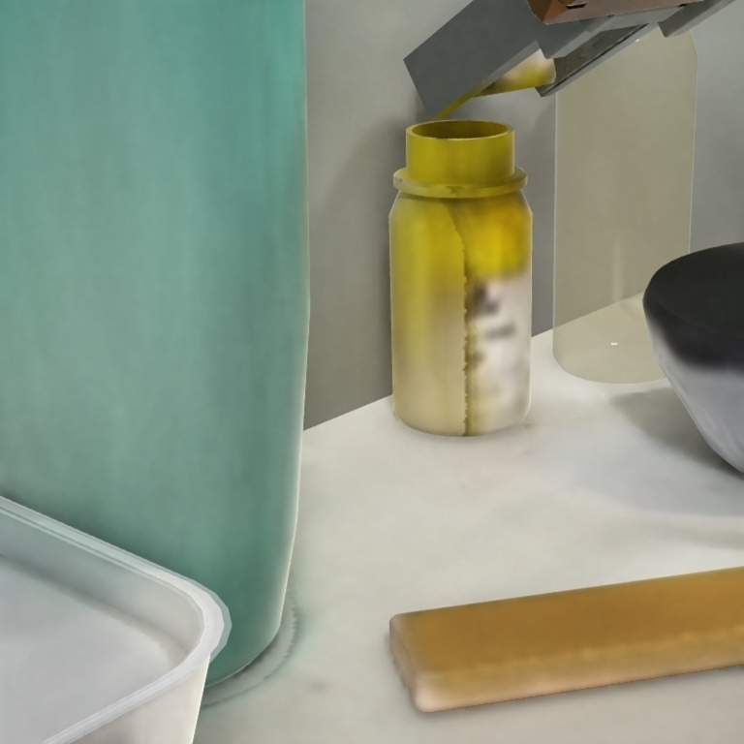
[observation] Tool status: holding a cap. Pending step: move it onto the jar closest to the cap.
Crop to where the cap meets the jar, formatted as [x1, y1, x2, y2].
[380, 0, 690, 310]
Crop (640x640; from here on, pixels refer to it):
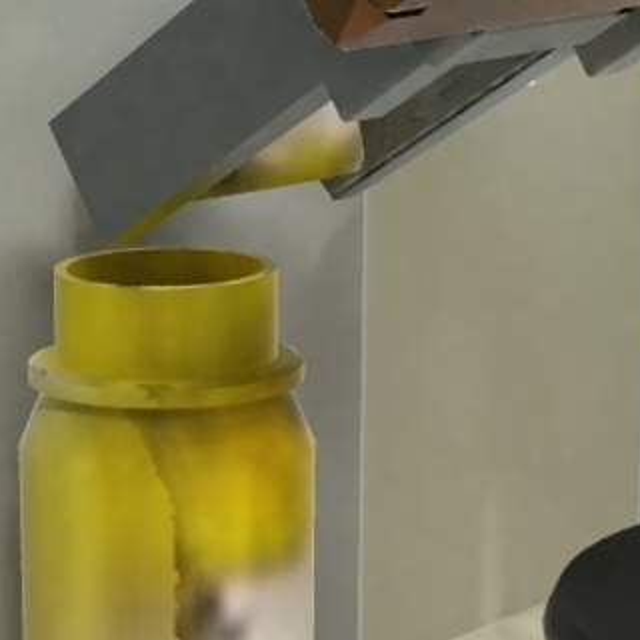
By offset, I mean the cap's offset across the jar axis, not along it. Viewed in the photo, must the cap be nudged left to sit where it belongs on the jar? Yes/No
Yes
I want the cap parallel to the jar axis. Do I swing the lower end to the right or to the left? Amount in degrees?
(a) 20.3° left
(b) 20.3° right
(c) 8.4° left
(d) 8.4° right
c
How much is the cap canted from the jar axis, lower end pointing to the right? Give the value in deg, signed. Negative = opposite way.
8.4
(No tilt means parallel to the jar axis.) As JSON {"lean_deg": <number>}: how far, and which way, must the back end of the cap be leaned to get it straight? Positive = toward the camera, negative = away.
{"lean_deg": 7.5}
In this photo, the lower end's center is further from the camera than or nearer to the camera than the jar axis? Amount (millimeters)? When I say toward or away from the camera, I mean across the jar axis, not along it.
further, 9 mm
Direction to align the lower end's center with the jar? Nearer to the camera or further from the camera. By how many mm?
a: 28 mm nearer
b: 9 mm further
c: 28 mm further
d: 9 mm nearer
d
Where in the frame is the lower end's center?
[232, 190]
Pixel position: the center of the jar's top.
[165, 267]
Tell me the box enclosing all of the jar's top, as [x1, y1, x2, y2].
[53, 246, 277, 289]
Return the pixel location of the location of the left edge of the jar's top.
[53, 268]
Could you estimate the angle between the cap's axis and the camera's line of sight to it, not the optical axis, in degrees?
88.0°
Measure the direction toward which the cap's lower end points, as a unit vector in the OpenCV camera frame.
[0.16, 0.97, 0.20]
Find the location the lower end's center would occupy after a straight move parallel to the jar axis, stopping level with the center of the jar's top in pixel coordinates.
[232, 252]
